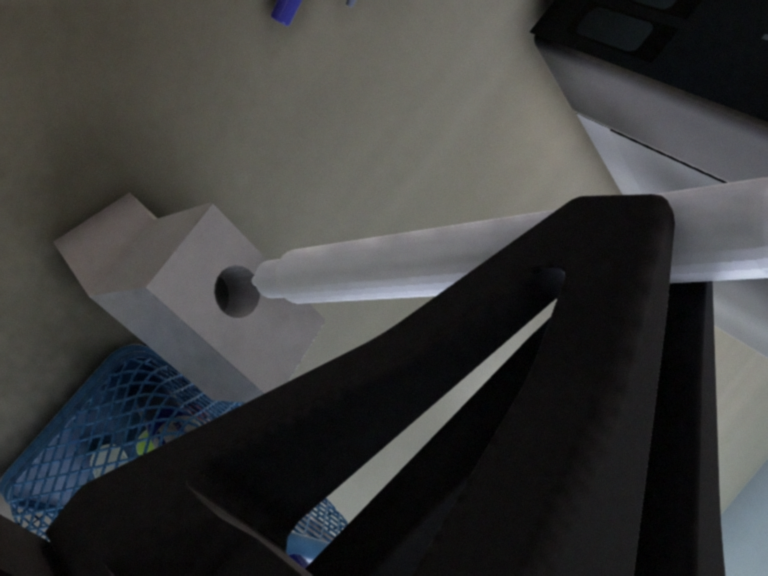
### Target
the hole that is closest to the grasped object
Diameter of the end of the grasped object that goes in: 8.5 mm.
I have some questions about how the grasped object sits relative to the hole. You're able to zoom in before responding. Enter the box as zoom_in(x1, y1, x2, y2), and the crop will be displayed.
zoom_in(140, 160, 350, 370)
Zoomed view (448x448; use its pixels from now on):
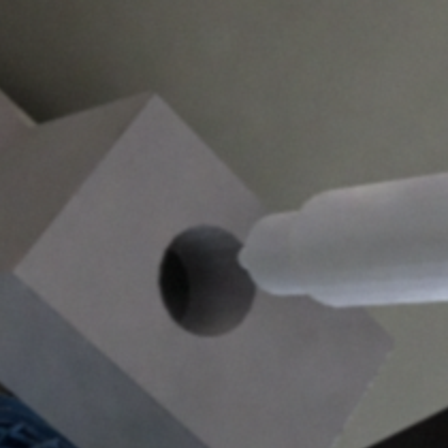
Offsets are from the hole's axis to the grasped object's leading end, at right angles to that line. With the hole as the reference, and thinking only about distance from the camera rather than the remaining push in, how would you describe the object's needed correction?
Further from the camera
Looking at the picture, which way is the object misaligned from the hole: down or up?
Up
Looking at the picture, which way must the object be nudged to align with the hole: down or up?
Down
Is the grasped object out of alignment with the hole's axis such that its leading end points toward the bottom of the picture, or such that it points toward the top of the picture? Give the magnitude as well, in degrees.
up, 1°
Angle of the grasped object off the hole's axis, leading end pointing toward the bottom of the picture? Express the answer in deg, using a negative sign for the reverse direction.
-1
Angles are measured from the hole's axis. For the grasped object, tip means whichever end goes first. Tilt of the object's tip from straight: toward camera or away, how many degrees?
Away, 2°
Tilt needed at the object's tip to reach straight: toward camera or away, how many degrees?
Toward, 2°
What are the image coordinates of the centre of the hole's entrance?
x=208, y=280
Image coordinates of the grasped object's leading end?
x=243, y=258
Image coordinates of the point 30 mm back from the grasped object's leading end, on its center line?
x=410, y=241
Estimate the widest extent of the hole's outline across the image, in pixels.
112 px
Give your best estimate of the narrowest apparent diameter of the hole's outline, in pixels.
96 px
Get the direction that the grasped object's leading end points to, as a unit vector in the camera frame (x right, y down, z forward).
[-0.67, 0.05, 0.75]
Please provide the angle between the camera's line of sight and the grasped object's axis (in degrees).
32°
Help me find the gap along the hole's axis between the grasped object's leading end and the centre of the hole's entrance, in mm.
13.2 mm
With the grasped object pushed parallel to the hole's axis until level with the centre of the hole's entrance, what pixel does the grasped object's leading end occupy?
x=179, y=267
